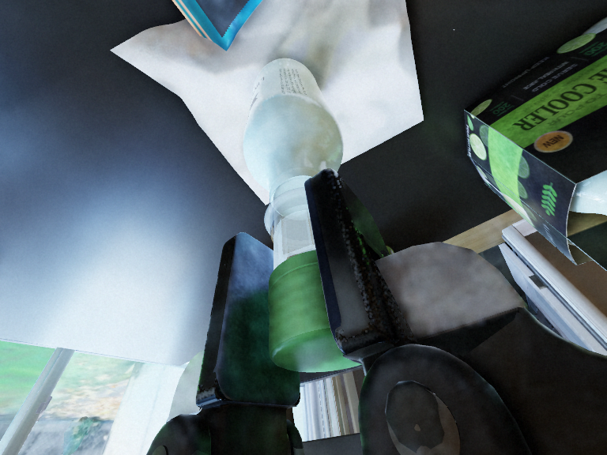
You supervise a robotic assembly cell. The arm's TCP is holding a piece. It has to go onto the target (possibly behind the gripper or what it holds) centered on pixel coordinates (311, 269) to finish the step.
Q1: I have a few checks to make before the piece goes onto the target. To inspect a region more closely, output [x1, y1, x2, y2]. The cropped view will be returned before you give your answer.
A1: [220, 200, 440, 420]
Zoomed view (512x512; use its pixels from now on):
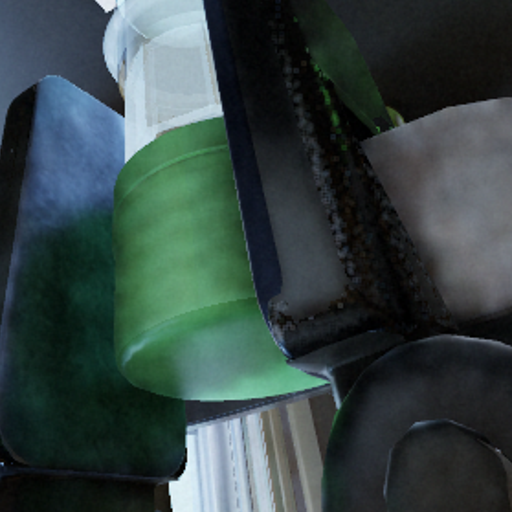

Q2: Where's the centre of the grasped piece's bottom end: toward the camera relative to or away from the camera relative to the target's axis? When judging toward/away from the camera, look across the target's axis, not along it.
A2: toward

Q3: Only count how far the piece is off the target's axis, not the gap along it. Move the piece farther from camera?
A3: Yes

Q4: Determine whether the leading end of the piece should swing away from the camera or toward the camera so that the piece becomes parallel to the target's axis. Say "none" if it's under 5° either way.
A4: none

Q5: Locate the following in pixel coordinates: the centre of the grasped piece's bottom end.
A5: (232, 189)

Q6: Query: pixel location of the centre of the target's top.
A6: (213, 161)

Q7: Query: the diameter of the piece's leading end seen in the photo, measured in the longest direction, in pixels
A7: 239 px

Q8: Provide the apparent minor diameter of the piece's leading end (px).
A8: 131 px

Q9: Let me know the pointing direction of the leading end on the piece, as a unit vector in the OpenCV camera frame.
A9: [-0.09, -0.70, 0.71]

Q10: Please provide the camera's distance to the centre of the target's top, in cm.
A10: 6.5 cm

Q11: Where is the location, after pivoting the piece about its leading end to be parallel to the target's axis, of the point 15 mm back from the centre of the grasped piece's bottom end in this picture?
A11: (258, 334)

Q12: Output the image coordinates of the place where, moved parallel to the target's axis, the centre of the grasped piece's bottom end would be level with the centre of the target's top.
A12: (226, 150)

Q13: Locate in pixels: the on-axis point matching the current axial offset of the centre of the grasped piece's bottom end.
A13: (219, 199)

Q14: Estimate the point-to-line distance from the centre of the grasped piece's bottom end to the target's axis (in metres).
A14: 0.002 m
